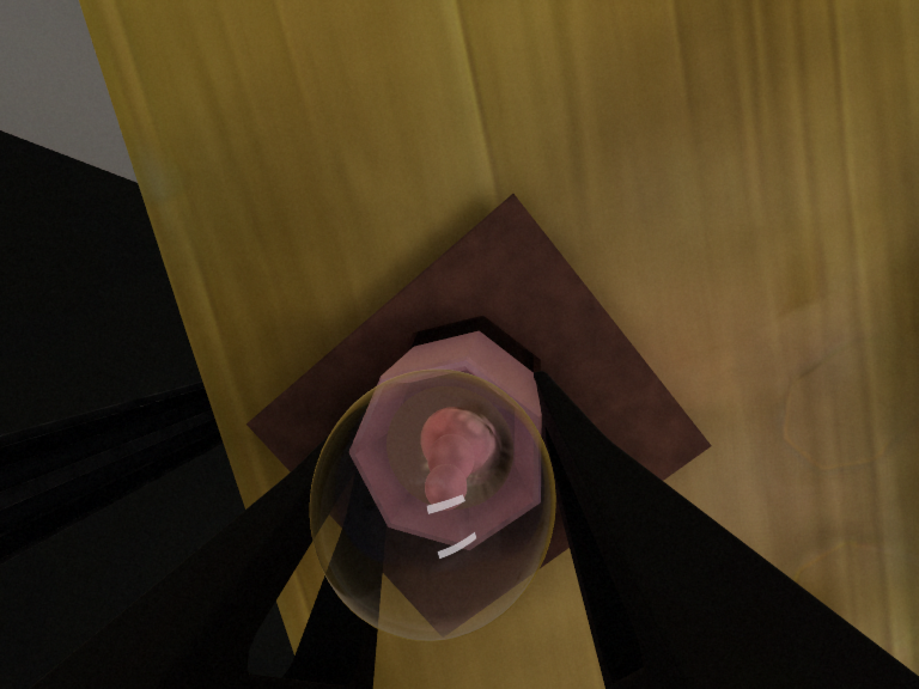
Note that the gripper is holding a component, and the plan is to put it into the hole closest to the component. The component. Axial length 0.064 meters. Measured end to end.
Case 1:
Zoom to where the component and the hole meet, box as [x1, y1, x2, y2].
[230, 219, 700, 689]
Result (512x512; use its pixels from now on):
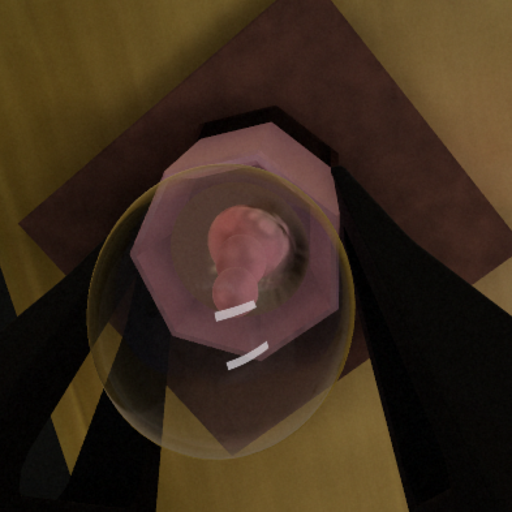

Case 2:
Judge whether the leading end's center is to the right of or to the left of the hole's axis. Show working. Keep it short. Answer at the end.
Leading end at (254, 203), hole at (257, 192)
Gap along the axis ≈ 2.4 mm
Pushed straight in, it lands at (254, 200)
Its miss has a component of 2.5 px left
Scale that way ≈ 3.3 px/mm
Offset = 2.5 / 3.3 = 0.8 mm
Final answer: Left

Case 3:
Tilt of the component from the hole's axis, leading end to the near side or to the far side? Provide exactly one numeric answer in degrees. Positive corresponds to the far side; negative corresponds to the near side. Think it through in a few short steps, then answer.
Leading end at (254, 203)
50 mm back along its center line: (217, 303)
If it were straight, that would be at (249, 306)
The difference has a component of 0.7 px to the near side
At about 6.24 px/mm, that's 0.7 / 6.24 = 0.1 mm
Its tail end leans asin(0.1 / 50) = 0° that way
Final answer: 0

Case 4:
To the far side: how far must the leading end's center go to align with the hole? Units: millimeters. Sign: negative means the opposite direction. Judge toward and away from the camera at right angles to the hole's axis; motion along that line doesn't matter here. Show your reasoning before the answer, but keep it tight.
Leading end at (254, 203), hole at (257, 192)
Gap along the axis ≈ 2.4 mm
Pushed straight in, it lands at (254, 200)
Its miss has a component of 7.8 px to the far side
Scale that way ≈ 3.21 px/mm
Offset = 7.8 / 3.21 = 2.4 mm
Final answer: -2.4

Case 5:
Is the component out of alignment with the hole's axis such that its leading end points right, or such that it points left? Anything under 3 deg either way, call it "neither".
Right

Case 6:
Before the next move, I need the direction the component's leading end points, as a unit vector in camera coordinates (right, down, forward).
[0.12, -0.11, 0.99]
